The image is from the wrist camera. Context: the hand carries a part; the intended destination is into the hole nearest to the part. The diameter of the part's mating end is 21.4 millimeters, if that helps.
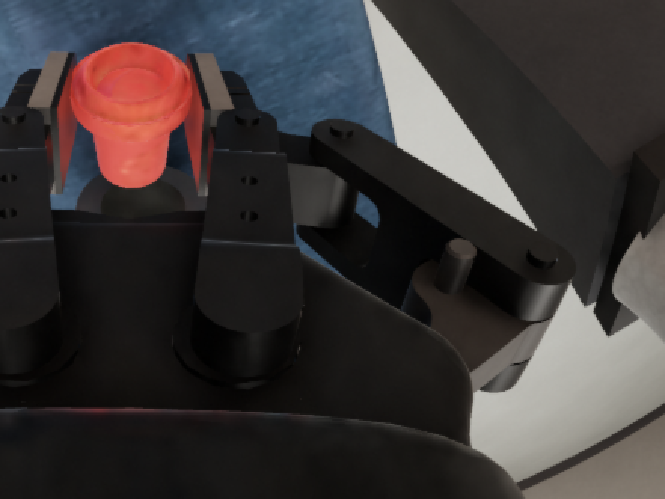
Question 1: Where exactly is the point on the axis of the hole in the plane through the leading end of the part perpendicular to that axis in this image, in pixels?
x=142, y=165

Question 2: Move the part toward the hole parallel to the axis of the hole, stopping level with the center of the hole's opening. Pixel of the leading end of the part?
x=132, y=206

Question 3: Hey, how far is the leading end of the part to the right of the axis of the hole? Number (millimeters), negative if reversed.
-3

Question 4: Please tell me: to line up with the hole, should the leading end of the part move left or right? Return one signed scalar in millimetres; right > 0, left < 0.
3

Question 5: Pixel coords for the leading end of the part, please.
x=132, y=165

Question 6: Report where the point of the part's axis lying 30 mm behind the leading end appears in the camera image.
x=131, y=88

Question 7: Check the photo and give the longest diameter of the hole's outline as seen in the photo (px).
85 px

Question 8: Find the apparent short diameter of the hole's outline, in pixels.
59 px

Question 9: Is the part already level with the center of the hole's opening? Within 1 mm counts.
no

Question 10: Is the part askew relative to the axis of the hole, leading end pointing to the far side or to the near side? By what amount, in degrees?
far side, 8°

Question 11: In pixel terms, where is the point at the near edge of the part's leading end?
x=132, y=191

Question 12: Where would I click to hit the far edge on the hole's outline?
x=142, y=177

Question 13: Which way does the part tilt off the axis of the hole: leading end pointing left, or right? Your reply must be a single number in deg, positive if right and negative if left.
0

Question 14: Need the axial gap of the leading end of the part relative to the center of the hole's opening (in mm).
17 mm

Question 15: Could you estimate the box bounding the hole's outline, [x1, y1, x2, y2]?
[100, 177, 185, 236]
